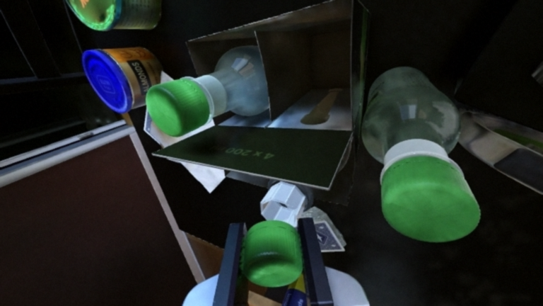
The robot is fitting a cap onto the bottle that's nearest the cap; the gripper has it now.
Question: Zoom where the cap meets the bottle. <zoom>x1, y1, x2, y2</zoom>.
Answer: <zoom>180, 166, 320, 306</zoom>
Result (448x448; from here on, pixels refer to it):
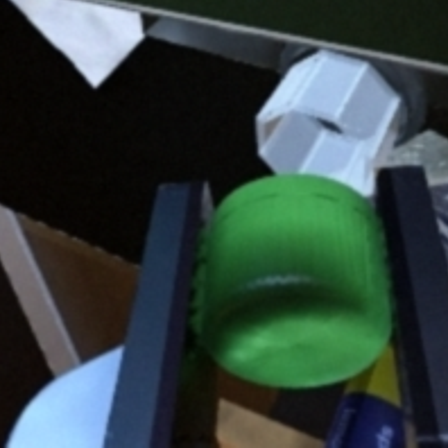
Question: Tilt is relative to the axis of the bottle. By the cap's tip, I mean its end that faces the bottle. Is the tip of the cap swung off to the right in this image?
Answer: No.
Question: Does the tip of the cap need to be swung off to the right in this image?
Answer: Yes.
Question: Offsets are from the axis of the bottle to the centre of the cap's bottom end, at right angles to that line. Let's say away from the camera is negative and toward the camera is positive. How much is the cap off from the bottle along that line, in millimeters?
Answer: -10 mm
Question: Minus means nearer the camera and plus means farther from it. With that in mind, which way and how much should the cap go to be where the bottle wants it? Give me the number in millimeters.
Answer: -10 mm
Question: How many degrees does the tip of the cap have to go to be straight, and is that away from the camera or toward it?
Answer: 9.4°, toward the camera
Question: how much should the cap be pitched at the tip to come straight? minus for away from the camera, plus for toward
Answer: +9.4°
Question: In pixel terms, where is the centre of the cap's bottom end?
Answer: (294, 229)
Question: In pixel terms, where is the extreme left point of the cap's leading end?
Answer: (214, 211)
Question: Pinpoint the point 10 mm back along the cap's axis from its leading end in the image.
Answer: (295, 292)
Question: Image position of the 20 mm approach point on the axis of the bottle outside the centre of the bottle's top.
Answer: (249, 266)
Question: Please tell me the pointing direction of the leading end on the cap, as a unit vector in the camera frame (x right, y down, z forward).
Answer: [-0.01, -0.51, 0.86]
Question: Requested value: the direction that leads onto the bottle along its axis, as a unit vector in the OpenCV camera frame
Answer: [0.43, -0.47, 0.77]
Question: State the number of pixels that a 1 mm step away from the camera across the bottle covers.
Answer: 4.1
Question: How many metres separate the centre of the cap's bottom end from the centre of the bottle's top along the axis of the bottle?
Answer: 0.006 m
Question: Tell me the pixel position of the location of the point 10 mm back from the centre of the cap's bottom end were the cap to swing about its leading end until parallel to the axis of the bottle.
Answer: (264, 286)
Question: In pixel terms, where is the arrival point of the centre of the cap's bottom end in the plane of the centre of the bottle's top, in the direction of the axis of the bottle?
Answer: (310, 201)
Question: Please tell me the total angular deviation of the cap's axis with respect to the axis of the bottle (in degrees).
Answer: 26.2
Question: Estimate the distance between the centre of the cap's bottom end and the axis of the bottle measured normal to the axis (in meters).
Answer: 0.011
